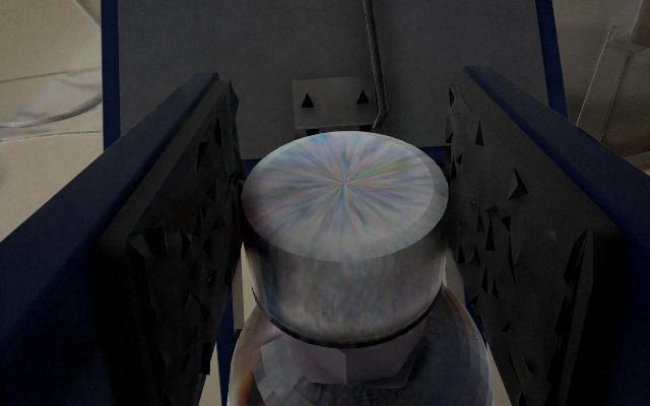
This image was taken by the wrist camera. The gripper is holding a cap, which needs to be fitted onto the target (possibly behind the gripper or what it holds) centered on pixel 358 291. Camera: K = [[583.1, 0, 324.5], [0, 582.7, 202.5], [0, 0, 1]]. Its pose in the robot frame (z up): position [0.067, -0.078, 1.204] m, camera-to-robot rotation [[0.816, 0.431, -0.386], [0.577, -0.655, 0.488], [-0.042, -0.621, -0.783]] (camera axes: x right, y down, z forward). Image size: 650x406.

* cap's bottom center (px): (346, 269)
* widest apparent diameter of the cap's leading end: 192 px
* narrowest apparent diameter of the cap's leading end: 141 px
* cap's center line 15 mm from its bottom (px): (343, 200)
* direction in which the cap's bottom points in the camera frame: [0.05, 0.76, 0.64]
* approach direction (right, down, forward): [0.04, 0.62, 0.78]
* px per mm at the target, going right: 5.1
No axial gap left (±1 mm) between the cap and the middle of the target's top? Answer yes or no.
no
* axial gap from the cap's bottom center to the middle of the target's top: 18.1 mm
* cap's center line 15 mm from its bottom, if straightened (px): (344, 215)
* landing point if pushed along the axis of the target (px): (347, 319)
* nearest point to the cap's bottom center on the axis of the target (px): (359, 239)
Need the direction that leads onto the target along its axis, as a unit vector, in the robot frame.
[0.00, 0.00, -1.00]
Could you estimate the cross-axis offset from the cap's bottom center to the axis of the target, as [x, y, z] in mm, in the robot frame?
[-1.5, 6.3, 0.0]
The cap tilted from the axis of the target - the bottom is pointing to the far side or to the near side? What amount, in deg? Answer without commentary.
near side, 11.5°
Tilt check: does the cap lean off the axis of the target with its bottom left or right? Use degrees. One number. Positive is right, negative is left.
0.8
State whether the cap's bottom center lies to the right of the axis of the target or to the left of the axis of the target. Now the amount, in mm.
left, 2.2 mm
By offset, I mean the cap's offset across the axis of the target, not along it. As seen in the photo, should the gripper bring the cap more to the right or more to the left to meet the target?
It should bring it more to the right.
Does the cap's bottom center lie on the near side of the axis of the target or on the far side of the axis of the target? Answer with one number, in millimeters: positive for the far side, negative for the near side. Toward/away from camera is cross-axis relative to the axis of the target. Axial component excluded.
-6.1
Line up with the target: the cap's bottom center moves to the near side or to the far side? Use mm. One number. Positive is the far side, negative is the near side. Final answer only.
6.1
